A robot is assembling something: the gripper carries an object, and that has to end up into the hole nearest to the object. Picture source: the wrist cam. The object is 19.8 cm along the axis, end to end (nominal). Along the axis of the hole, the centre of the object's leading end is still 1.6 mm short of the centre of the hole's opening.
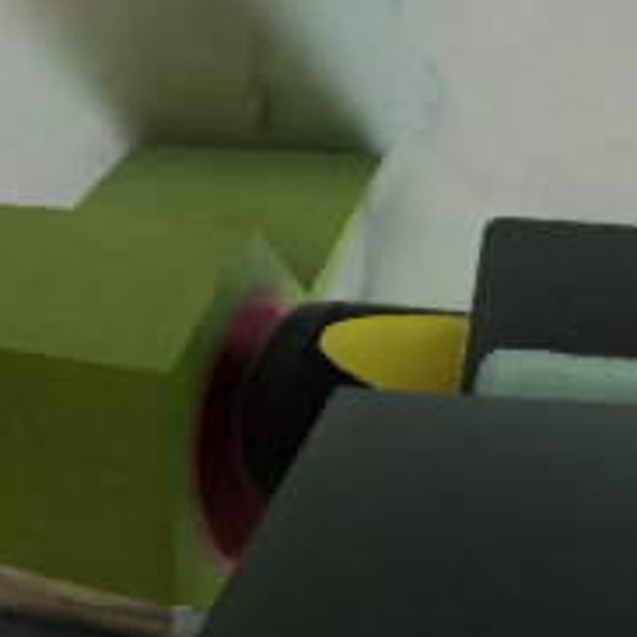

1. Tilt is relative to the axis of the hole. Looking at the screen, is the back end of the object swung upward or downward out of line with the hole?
downward

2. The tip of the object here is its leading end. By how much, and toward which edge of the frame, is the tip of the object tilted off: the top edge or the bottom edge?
7° toward the top edge

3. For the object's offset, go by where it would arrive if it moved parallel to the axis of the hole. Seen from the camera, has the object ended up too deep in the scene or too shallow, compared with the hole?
Too shallow

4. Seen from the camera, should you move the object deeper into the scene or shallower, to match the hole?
Deeper
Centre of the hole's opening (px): (253, 434)
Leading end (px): (259, 397)
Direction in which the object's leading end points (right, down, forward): [-0.97, -0.19, 0.15]
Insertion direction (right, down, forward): [-0.99, -0.07, 0.14]
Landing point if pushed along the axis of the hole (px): (246, 395)
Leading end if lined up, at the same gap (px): (266, 436)
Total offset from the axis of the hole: 5 mm
